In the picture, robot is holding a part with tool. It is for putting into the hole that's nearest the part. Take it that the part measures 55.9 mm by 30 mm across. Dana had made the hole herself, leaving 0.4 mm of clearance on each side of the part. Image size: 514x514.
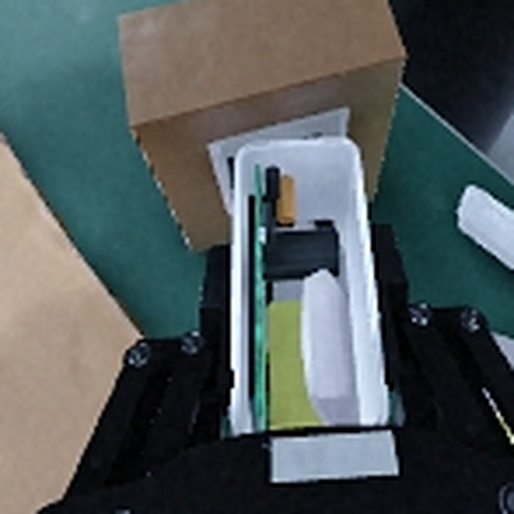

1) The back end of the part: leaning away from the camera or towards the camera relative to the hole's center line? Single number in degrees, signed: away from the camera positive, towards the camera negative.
-12

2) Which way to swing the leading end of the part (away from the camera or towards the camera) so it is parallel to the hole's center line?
Towards

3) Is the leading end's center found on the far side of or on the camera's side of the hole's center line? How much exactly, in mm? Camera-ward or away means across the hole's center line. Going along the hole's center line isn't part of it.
Unclear from this view: probably between 6.0 mm to the camera's side and 8.0 mm to the far side. I'd look again from closer, or from another side.

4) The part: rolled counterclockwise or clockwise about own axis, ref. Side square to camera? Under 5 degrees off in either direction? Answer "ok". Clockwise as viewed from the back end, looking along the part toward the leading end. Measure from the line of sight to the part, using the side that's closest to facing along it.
ok

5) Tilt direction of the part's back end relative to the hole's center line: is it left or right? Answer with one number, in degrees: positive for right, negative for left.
-10

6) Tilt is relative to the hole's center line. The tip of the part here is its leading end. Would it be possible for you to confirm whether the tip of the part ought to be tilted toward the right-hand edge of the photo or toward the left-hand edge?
It ought to be tilted toward the left-hand edge.
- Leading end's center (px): (297, 193)
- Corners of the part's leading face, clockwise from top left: (240, 142), (351, 135), (344, 237), (250, 243)
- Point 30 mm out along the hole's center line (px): (310, 289)
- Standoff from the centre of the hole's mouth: 7.8 mm
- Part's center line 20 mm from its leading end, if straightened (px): (316, 277)
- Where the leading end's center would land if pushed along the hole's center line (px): (290, 164)
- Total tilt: 15 degrees
